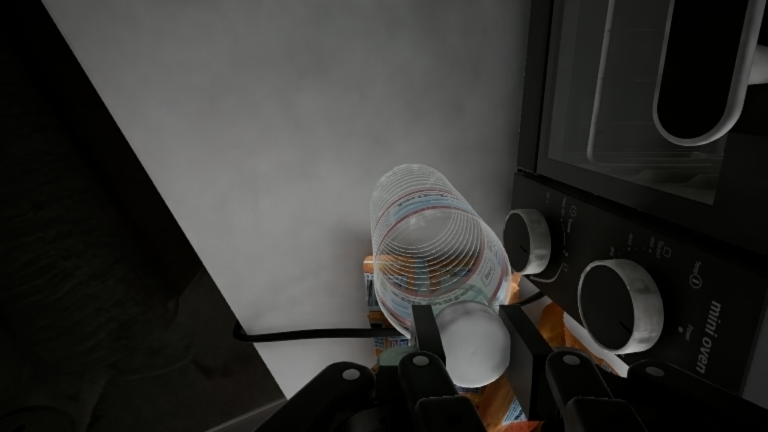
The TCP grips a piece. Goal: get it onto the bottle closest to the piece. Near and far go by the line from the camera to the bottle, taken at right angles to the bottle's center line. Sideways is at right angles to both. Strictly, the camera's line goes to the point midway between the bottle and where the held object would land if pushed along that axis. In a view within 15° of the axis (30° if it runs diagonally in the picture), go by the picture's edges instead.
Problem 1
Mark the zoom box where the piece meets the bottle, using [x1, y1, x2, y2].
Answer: [390, 230, 530, 370]
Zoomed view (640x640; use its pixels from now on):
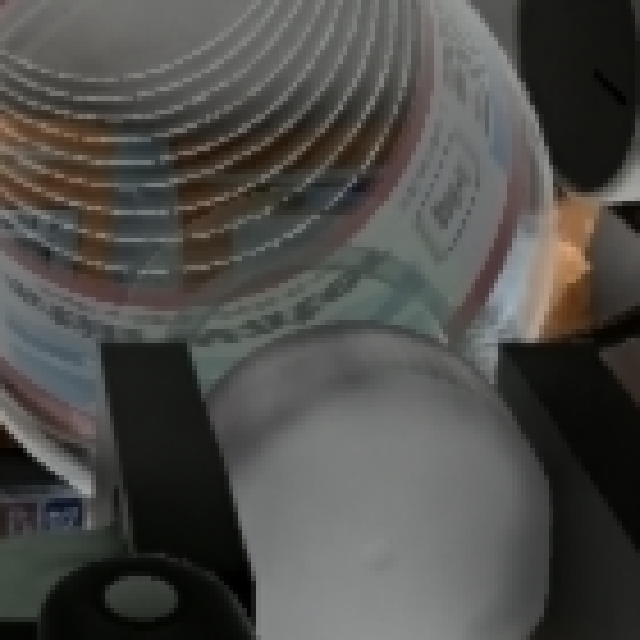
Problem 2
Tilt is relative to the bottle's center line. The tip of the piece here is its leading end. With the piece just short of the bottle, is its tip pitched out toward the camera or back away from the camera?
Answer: Back away from the camera
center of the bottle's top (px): [315, 403]
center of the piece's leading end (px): [349, 488]
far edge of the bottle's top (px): [371, 539]
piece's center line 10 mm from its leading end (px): [376, 550]
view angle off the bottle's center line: 32°
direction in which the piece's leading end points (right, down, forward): [-0.02, -0.18, 0.98]
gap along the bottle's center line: 13.1 mm
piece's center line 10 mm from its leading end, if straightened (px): [379, 563]
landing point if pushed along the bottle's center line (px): [314, 403]
